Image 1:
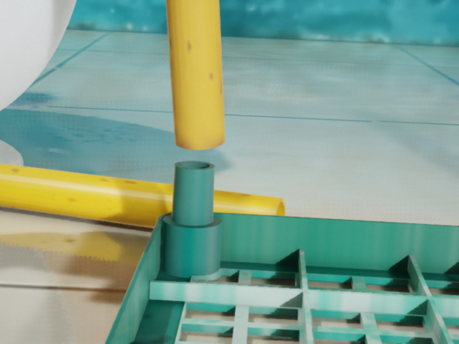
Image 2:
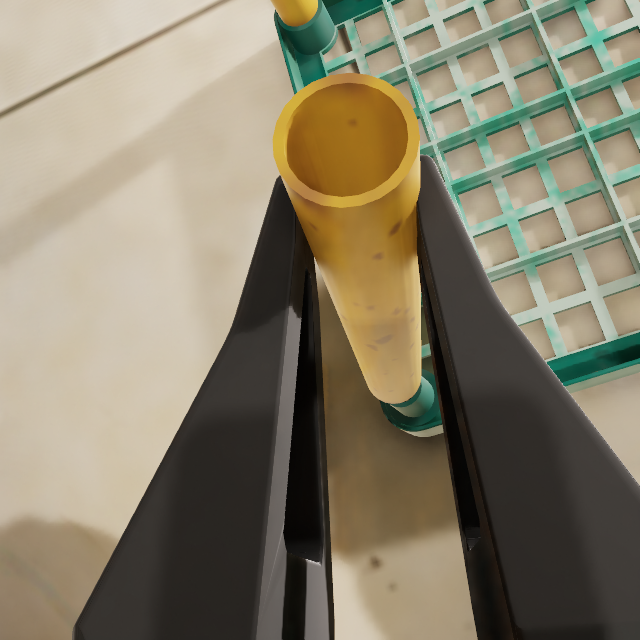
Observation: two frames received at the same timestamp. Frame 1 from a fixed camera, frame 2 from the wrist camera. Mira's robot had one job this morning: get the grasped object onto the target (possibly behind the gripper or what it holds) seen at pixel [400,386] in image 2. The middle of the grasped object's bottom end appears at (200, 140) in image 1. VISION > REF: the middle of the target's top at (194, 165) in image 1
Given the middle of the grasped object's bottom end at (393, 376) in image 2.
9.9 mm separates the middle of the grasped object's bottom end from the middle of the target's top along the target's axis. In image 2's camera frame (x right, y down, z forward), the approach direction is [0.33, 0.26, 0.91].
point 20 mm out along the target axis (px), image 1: (196, 114)
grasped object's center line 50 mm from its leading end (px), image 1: (193, 13)
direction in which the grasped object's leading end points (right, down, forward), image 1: [0.04, 0.92, 0.40]
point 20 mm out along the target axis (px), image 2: (387, 375)
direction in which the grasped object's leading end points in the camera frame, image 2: [0.13, 0.25, 0.96]
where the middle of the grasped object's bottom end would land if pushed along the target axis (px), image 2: (400, 381)
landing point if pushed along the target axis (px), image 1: (199, 165)
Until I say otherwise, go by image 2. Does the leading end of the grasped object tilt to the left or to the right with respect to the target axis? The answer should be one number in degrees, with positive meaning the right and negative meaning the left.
-11.7
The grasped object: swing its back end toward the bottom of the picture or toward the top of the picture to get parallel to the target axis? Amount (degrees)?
up, 1.5 degrees
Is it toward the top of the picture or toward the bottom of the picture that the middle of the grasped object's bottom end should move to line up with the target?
down
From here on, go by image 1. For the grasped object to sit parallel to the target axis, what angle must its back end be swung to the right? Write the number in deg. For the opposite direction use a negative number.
5.1
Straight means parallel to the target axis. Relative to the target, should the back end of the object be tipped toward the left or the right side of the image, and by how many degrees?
Toward the right side, 5.1 degrees
